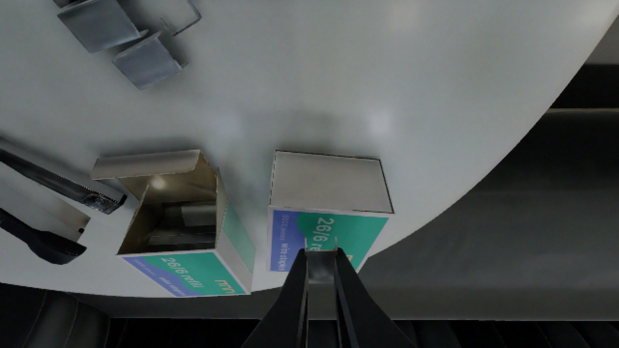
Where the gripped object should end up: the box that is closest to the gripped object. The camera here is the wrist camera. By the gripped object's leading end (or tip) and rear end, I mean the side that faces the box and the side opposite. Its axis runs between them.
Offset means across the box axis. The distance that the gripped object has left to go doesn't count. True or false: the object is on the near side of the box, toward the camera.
True
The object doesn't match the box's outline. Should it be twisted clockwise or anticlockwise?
clockwise
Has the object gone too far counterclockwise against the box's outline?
Yes
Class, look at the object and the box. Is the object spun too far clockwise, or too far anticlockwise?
anticlockwise
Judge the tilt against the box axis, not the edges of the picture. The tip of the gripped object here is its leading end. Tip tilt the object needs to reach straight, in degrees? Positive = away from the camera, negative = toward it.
-2°
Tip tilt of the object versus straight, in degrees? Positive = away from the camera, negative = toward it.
+2°
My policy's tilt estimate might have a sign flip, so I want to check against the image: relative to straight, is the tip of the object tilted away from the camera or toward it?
The tip is tilted away from the camera.
